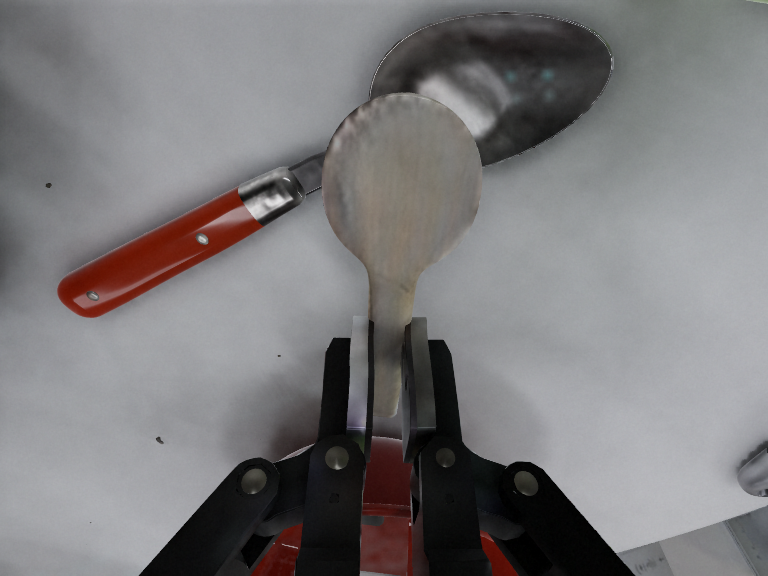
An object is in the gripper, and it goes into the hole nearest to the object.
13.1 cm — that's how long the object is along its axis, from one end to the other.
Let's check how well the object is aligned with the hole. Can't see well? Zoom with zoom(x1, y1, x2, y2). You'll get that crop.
zoom(240, 266, 550, 576)
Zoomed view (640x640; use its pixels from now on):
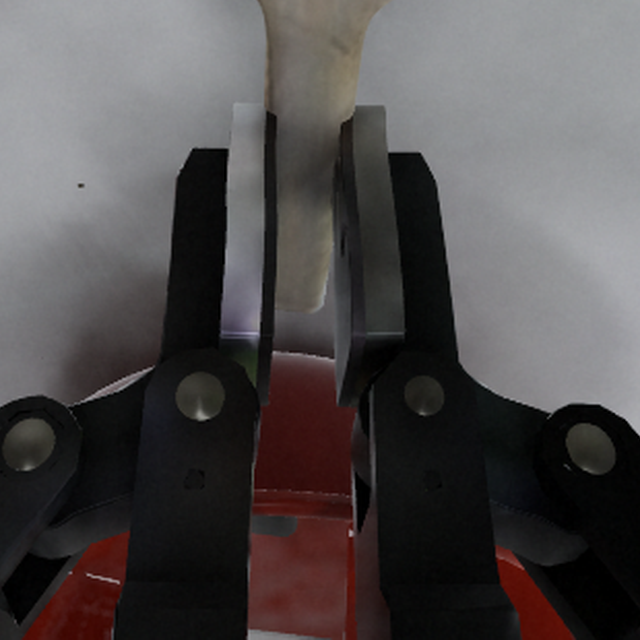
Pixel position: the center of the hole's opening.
(265, 519)
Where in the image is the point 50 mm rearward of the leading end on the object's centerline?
(302, 157)
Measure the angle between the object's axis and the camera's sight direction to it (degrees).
25°
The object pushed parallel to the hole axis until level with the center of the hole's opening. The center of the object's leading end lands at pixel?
(270, 480)
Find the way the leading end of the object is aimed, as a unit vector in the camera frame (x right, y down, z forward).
[-0.05, 0.64, 0.77]
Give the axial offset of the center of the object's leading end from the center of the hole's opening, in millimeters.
68.5 mm
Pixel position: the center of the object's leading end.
(288, 300)
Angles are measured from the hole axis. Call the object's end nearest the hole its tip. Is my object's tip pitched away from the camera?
Yes.
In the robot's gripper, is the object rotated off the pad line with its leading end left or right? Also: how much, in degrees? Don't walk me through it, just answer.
0°
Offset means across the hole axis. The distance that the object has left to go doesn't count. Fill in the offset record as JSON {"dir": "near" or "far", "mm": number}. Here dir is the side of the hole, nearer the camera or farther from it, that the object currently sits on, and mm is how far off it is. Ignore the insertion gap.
{"dir": "far", "mm": 9.2}
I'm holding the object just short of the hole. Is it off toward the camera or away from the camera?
It's off away from the camera.
